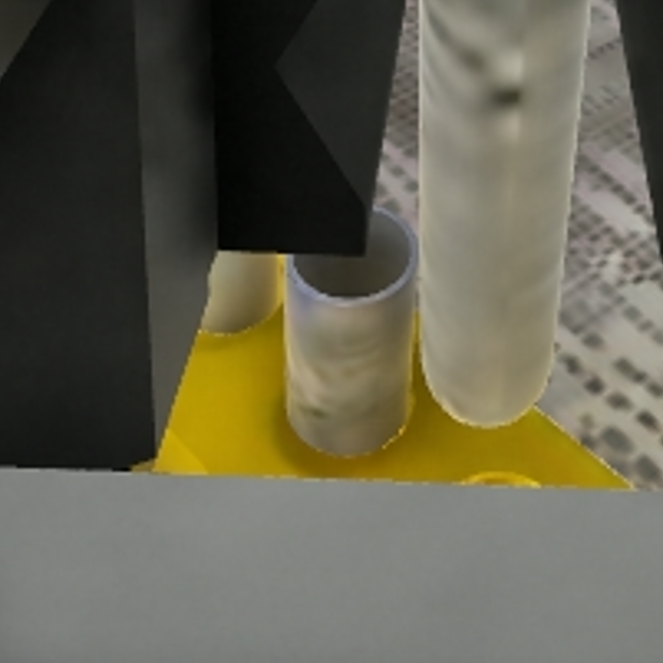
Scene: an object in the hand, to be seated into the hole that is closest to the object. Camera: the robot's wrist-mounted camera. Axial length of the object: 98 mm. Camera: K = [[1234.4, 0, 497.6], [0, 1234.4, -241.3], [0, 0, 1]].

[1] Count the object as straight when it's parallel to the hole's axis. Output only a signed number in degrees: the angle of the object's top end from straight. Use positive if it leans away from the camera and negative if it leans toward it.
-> -8
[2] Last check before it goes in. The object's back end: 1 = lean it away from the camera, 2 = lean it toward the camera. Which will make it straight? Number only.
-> 1
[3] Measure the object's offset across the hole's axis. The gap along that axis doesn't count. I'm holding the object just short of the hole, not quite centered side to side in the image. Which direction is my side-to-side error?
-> Leftward.
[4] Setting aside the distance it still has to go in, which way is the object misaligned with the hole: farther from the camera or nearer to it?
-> Farther
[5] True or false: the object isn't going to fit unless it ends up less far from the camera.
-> True
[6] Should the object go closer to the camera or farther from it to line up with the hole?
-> Closer
